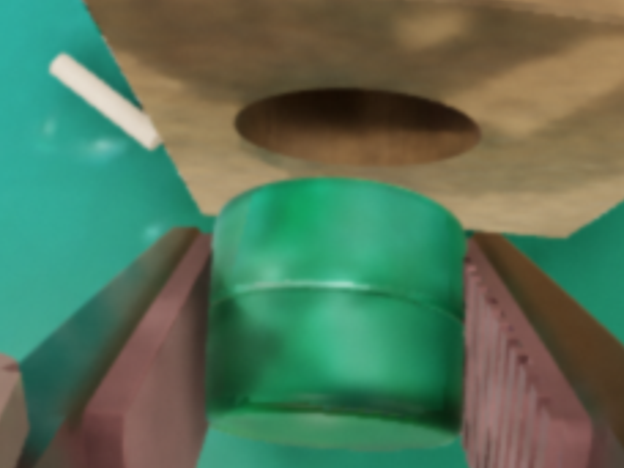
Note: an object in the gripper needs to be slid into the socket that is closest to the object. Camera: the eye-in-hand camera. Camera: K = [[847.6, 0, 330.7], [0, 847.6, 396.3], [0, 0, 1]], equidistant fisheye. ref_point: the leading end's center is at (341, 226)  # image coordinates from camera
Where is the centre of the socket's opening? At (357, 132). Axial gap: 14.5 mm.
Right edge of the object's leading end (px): (465, 235)
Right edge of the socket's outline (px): (480, 140)
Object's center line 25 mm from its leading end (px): (327, 421)
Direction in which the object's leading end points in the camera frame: [0.07, -0.98, 0.19]
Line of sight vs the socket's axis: 72°
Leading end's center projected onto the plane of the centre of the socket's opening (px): (346, 118)
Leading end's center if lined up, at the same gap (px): (352, 235)
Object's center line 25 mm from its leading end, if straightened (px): (330, 424)
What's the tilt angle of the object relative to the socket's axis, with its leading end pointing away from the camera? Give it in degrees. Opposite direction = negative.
10
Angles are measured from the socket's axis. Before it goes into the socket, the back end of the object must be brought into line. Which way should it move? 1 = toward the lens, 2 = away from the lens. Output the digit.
2
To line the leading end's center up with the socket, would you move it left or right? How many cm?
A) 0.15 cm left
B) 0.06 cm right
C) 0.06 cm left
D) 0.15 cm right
D
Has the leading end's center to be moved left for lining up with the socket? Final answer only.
No
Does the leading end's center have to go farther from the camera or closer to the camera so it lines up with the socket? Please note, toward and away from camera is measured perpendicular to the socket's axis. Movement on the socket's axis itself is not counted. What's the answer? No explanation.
Farther
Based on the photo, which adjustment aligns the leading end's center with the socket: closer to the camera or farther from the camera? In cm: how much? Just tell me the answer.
Farther, 0.56 cm
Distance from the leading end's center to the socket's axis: 0.58 cm
